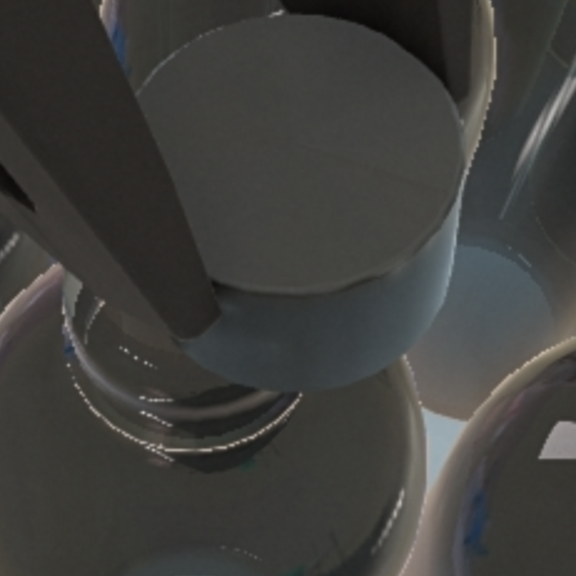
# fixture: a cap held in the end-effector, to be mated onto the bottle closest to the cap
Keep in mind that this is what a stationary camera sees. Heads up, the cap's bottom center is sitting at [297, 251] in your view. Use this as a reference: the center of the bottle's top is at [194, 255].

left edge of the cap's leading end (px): [142, 247]
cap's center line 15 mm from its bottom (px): [292, 155]
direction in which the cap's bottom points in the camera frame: [-0.02, 0.55, 0.84]
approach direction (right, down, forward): [-0.12, 0.49, 0.86]
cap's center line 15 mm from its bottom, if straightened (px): [311, 166]
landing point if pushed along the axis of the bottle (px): [293, 276]

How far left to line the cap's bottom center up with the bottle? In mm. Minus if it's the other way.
9.4

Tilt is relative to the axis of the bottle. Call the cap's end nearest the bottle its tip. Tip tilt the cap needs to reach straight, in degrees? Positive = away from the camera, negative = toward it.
+4°

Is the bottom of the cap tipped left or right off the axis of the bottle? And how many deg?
right, 6°

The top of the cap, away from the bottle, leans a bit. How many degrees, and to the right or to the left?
6° to the left

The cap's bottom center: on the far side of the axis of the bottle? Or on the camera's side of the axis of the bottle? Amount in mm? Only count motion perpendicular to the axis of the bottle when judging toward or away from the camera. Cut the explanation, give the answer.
camera's side, 1.4 mm

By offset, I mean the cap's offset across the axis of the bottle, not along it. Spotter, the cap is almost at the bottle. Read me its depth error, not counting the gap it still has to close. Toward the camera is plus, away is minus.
+1.4 mm
